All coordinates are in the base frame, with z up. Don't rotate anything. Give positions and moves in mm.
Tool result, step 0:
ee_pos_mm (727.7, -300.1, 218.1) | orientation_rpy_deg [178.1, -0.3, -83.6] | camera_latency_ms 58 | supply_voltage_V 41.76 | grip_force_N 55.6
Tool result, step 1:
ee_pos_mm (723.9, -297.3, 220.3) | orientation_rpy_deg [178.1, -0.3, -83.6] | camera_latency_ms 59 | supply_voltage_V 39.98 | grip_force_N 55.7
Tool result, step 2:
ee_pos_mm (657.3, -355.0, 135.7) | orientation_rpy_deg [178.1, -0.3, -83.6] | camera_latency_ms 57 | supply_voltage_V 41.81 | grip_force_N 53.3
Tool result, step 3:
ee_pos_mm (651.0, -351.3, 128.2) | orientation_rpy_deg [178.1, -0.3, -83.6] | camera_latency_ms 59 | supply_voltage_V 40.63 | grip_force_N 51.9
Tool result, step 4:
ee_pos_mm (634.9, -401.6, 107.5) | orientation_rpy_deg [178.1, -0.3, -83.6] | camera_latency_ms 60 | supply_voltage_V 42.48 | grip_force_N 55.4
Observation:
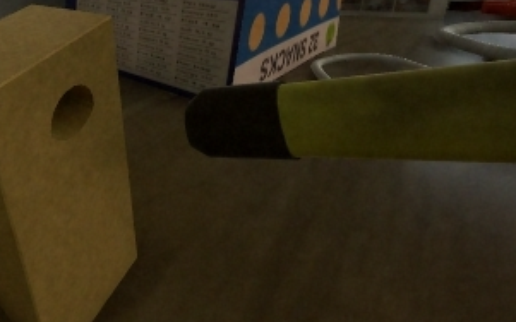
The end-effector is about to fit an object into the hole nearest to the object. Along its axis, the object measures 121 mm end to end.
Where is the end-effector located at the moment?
(634.9, -401.6, 107.5)
